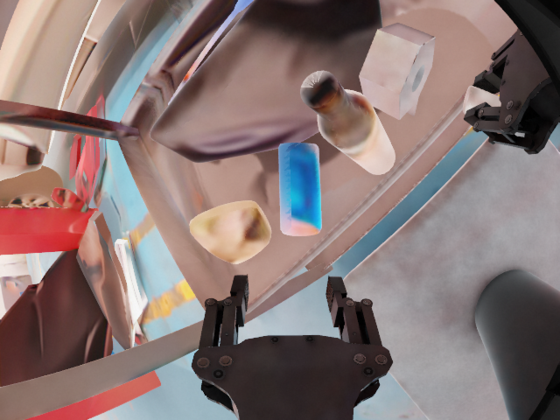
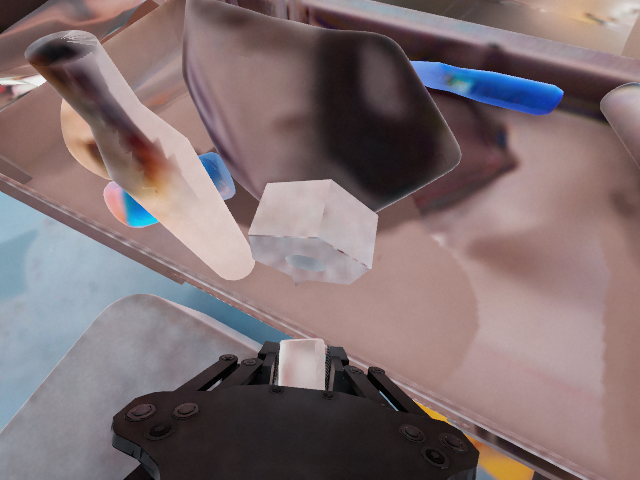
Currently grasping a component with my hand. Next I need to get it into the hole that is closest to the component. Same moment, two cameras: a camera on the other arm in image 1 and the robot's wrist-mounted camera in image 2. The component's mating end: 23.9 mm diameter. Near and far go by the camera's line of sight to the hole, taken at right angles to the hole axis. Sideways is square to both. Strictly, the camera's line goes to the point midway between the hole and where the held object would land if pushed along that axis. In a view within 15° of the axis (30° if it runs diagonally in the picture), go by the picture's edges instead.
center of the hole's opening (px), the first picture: (418, 78)
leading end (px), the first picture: (466, 99)
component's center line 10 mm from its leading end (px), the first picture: (477, 103)
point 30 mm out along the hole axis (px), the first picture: (452, 96)
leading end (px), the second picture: (301, 339)
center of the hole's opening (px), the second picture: (305, 263)
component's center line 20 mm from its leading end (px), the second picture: (302, 381)
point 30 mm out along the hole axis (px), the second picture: (292, 315)
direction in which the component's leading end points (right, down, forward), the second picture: [-0.03, -0.94, 0.33]
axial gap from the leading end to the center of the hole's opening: 4.03 cm
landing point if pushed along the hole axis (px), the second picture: (317, 269)
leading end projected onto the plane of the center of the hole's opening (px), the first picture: (422, 75)

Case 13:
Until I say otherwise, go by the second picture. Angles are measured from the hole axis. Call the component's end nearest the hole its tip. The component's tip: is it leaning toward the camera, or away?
toward

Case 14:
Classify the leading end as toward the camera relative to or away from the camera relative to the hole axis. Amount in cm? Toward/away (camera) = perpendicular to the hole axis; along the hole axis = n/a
away, 0.58 cm

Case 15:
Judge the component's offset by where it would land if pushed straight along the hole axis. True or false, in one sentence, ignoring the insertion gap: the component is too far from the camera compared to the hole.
True, it is too far from the camera.

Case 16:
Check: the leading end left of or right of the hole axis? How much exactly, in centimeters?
right, 0.78 cm

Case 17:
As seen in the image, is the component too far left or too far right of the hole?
Too far right

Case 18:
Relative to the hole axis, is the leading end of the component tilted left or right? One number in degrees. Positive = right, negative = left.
-14

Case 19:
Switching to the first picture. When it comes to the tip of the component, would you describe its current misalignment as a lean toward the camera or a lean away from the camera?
Toward

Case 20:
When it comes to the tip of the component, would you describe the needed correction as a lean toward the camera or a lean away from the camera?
Away
